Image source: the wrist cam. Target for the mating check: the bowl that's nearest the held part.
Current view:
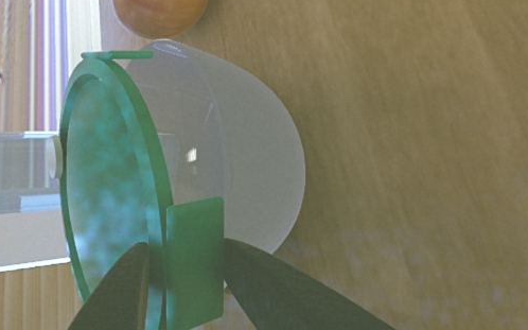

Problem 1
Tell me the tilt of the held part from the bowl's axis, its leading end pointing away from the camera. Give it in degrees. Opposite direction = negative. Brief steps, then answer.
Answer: If it were straight, the held part would be seen about 66° from end-on
It's seen about 66° from end-on
Its rear end leans 66 - 66 = 0°
Final answer: 0
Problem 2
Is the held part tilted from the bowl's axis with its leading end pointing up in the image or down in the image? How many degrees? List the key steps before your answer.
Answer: Leading end at (135, 191)
30 mm back along its center line: (81, 201)
If it were straight, that would be at (80, 194)
The difference has a component of 6.2 px down in the image
At about 2.11 px/mm, that's 6.2 / 2.11 = 2.9 mm
Its rear end leans asin(2.9 / 30) = 6° that way, so its leading end points up in the image
Final answer: up, 6 deg
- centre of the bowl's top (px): (149, 163)
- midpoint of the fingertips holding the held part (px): (184, 256)
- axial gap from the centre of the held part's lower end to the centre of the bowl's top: 9.2 mm
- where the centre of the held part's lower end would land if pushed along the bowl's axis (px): (151, 190)
